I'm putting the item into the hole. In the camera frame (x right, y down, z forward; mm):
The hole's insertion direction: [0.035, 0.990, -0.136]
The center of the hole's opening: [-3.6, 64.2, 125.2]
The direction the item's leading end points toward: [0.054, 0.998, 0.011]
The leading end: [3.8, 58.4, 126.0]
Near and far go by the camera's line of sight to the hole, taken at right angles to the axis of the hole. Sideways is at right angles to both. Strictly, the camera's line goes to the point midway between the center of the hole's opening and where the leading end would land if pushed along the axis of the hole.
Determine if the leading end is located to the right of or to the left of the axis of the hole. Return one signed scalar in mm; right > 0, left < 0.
8

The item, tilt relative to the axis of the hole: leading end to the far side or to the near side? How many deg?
8 deg to the far side

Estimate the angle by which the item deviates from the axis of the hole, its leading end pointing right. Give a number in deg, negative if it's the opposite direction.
1
